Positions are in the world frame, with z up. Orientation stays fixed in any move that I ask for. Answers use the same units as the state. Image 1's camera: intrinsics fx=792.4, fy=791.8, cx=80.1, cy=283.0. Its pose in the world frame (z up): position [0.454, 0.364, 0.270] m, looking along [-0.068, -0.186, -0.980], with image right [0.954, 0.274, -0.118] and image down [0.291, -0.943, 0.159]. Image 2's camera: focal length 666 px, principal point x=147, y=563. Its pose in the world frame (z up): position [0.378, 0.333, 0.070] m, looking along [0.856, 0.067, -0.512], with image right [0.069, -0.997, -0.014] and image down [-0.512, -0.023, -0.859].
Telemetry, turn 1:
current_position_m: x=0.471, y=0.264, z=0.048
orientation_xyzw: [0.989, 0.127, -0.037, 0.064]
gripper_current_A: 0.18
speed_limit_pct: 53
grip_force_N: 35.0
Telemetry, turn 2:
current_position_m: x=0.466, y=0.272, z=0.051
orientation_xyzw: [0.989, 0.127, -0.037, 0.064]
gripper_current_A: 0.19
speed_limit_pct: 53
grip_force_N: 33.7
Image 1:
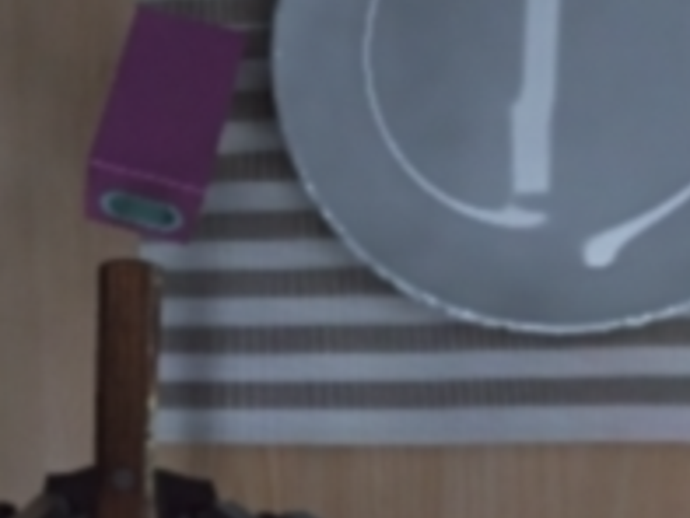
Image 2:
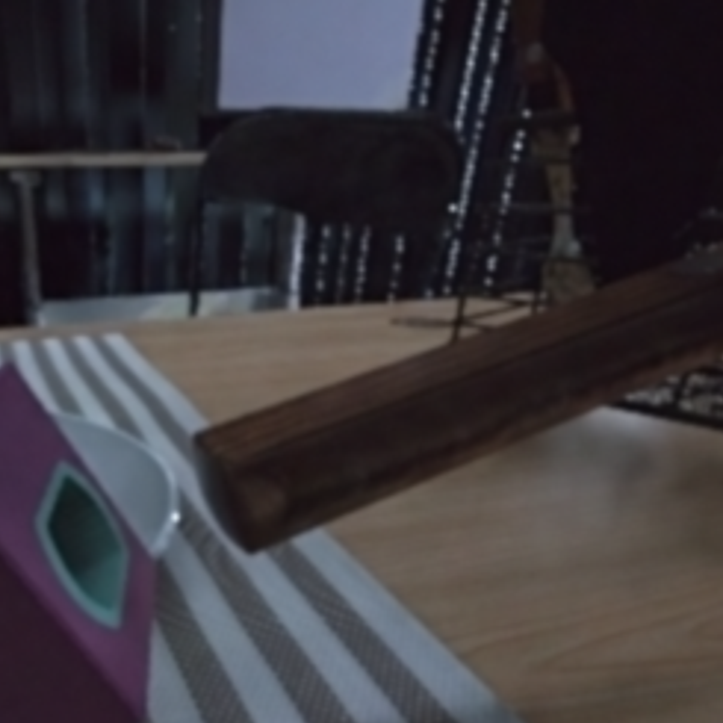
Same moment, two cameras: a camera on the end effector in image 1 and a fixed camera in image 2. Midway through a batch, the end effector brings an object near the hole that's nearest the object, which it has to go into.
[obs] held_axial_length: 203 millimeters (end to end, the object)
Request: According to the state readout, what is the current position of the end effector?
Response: x=0.466, y=0.272, z=0.051
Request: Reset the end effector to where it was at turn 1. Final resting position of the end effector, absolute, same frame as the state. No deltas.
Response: x=0.471, y=0.264, z=0.048
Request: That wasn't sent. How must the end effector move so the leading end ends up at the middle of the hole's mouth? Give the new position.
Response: x=0.465, y=0.286, z=0.046
